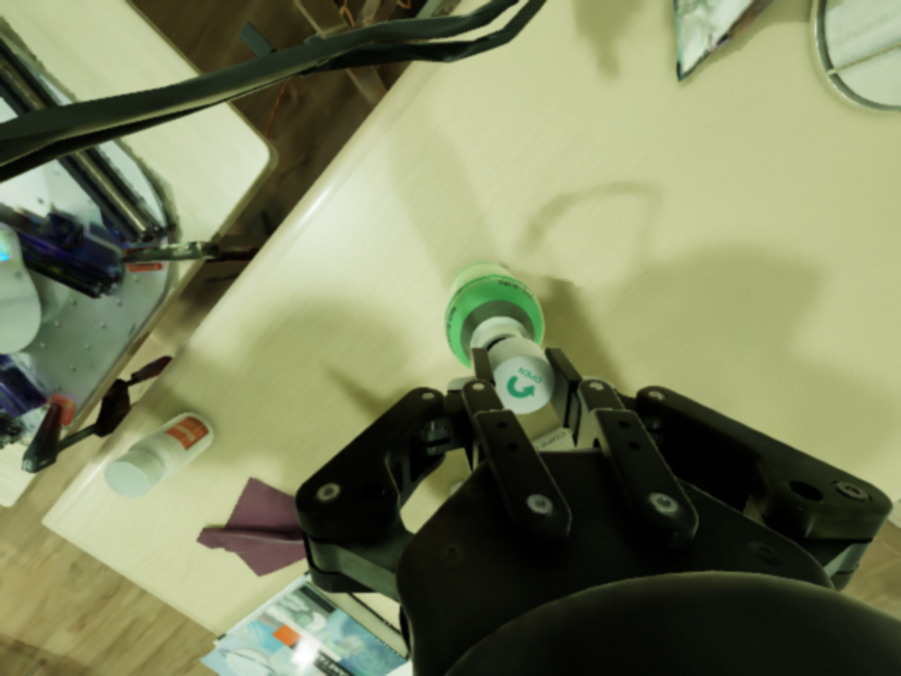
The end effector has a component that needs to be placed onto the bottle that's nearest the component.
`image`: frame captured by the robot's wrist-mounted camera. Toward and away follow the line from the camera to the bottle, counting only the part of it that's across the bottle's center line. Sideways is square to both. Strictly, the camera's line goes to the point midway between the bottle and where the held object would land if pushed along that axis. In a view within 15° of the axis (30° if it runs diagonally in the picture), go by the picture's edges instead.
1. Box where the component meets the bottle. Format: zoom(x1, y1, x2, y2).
zoom(450, 290, 600, 440)
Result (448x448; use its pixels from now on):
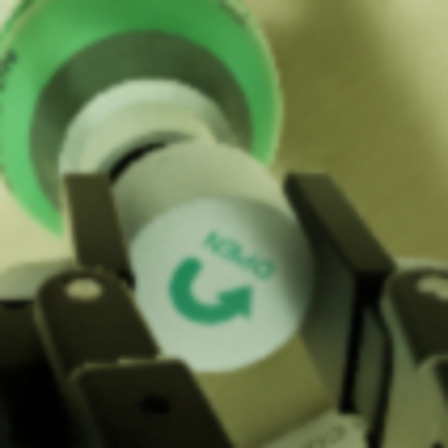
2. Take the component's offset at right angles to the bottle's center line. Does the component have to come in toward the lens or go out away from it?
in
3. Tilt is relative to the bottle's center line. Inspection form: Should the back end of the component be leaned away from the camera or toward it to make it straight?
The back end should be leaned 4° toward the camera.
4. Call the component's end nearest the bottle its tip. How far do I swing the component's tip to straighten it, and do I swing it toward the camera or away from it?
4°, away from the camera
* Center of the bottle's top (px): [162, 203]
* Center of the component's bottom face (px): [192, 227]
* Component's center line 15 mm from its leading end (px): [208, 269]
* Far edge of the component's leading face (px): [220, 304]
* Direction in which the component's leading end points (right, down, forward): [0.01, -0.35, 0.94]
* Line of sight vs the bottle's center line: 21°
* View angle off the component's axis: 27°
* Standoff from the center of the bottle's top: 0.13 cm
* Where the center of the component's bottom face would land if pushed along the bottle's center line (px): [191, 224]
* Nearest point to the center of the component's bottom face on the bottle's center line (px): [163, 206]
